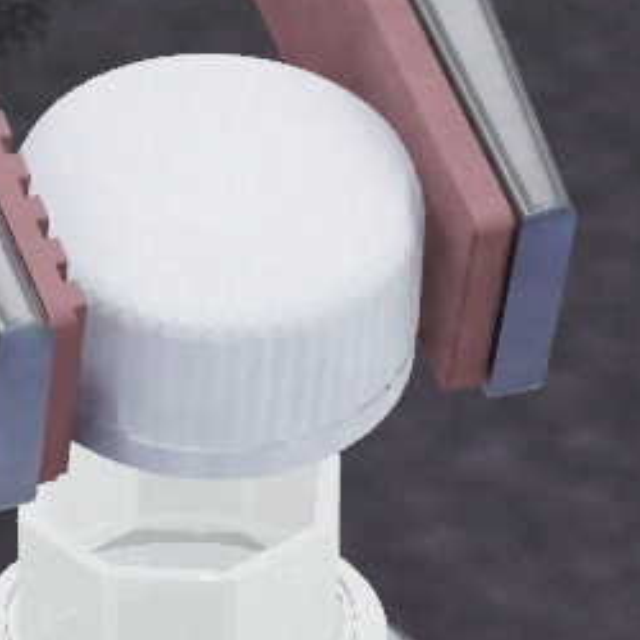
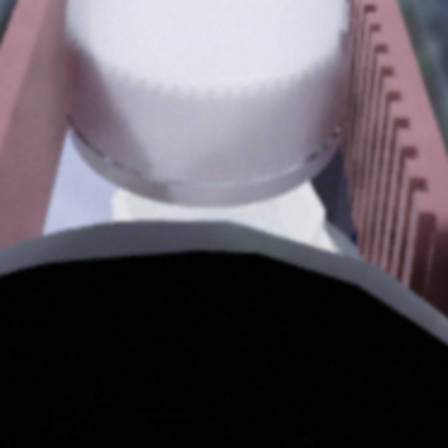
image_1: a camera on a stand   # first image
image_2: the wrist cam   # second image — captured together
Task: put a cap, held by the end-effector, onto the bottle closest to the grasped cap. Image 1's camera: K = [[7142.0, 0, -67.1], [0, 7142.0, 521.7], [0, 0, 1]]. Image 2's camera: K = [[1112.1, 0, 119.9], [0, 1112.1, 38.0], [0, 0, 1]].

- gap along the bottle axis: 14 mm
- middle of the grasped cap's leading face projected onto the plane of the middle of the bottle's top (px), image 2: (203, 194)
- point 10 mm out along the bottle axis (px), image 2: (218, 150)
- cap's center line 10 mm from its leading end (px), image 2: (205, 39)
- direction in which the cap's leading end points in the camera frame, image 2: [0.02, 0.83, 0.56]
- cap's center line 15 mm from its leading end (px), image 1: (217, 182)
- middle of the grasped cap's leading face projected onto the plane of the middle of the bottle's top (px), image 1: (208, 493)

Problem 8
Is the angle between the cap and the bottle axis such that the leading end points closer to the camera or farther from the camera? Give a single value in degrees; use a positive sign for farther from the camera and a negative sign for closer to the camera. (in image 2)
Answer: -9.7

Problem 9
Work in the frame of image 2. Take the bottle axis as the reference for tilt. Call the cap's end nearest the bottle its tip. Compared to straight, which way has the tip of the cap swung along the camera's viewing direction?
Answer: Toward the camera
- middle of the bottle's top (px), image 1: (179, 486)
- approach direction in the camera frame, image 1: [0.02, 0.81, 0.58]
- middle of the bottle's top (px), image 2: (217, 205)
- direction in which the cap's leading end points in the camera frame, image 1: [-0.02, 0.71, 0.71]
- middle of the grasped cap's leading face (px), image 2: (203, 114)

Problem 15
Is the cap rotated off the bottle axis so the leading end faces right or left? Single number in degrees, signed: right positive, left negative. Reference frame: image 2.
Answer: -0.9

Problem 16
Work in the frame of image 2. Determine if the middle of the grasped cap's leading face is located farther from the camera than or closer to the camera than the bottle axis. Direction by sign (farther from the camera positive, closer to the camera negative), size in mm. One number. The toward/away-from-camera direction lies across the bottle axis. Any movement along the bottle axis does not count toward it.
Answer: +2

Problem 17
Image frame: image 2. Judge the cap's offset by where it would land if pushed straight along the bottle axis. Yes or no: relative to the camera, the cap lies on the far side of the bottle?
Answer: Yes
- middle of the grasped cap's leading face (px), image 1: (207, 334)
